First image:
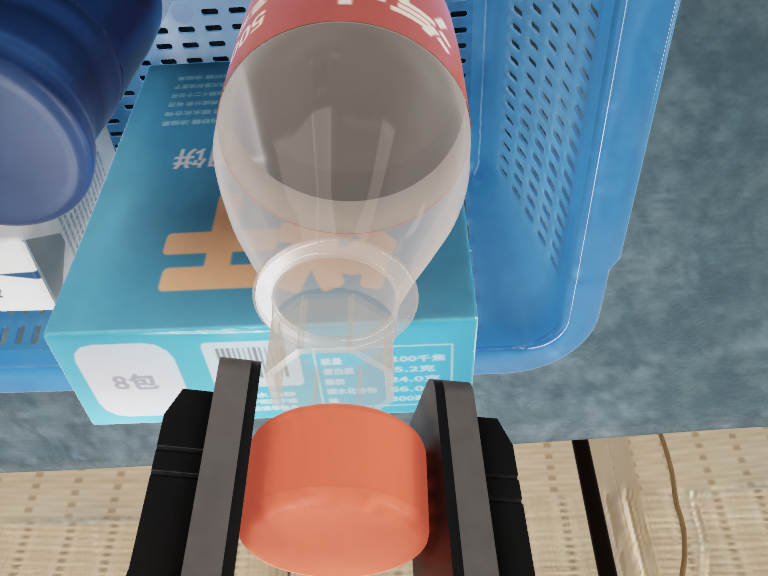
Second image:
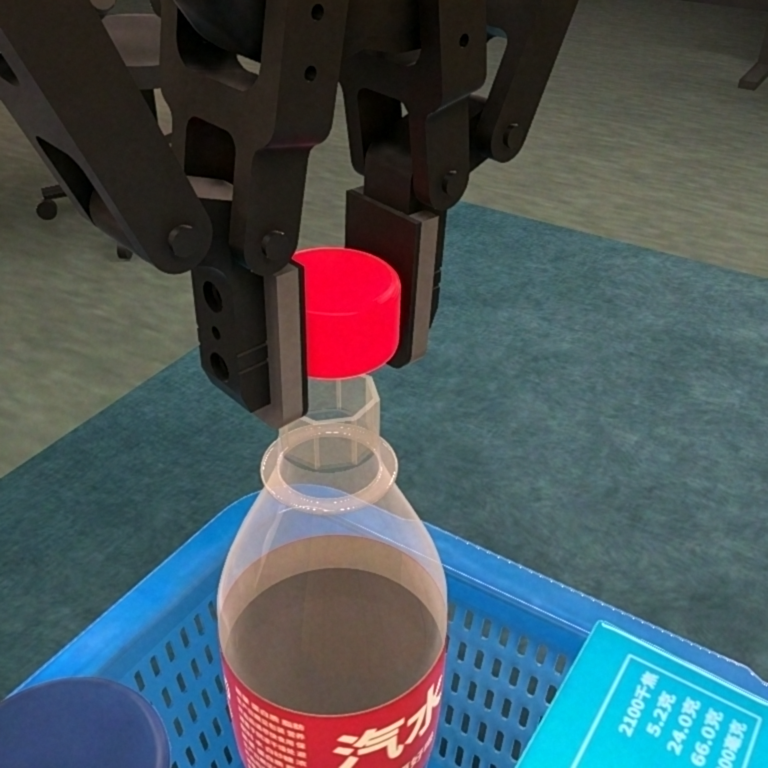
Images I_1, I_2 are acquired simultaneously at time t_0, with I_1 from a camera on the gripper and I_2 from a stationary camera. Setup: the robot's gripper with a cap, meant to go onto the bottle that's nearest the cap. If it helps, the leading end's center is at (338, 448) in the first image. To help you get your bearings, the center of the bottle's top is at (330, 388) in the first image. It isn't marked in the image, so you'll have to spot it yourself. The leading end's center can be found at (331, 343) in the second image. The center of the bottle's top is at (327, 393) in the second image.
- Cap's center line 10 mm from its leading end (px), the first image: (335, 503)
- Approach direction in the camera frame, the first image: [0.00, -0.72, 0.69]
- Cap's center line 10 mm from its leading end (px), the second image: (331, 304)
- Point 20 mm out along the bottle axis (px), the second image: (325, 317)
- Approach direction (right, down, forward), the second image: [-0.01, 0.82, 0.57]
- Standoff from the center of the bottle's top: 12.4 mm
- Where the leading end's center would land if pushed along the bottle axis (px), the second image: (332, 389)
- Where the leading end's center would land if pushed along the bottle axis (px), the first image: (340, 388)

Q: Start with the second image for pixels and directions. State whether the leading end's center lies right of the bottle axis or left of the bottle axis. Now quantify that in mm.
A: 1.2 mm right

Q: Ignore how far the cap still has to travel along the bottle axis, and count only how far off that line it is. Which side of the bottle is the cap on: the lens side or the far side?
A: the far side

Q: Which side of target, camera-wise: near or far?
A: Far.
